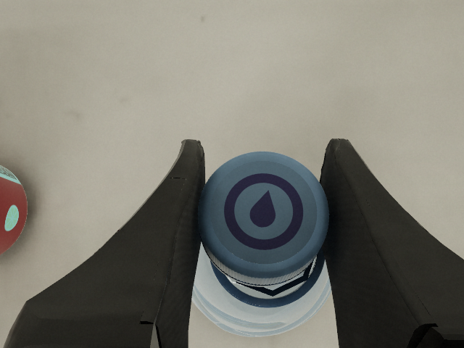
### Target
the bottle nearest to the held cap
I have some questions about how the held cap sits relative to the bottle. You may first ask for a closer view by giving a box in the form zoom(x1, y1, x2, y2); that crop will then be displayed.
zoom(80, 78, 350, 348)
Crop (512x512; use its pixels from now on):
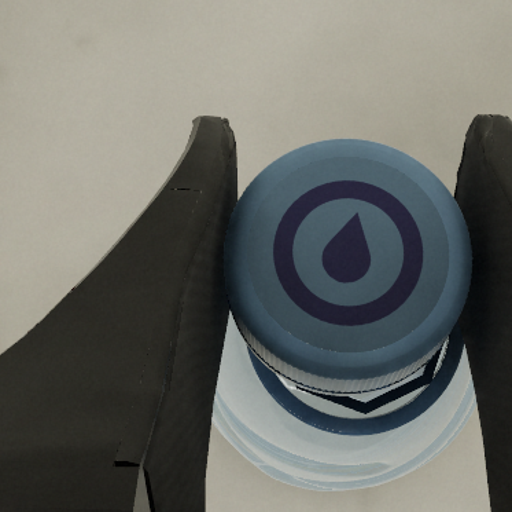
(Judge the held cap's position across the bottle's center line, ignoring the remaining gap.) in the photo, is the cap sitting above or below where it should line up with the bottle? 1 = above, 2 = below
1
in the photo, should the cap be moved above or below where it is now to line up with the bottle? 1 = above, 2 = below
2
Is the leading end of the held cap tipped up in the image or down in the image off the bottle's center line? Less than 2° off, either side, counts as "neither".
down
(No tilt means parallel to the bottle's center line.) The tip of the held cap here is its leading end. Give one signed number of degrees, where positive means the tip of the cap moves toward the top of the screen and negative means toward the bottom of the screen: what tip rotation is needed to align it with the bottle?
8.9
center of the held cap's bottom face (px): (343, 277)
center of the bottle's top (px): (359, 317)
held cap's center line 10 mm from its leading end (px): (346, 258)
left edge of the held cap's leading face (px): (226, 277)
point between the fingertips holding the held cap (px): (343, 186)
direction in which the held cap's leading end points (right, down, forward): [0.01, 0.33, 0.94]
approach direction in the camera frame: [0.02, 0.18, 0.98]
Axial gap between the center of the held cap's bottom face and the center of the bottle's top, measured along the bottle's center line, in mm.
Unclear from nearly end-on: about 0 to 8 mm. A look from the side would help.
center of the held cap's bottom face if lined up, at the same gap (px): (360, 316)
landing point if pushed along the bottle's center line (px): (342, 279)
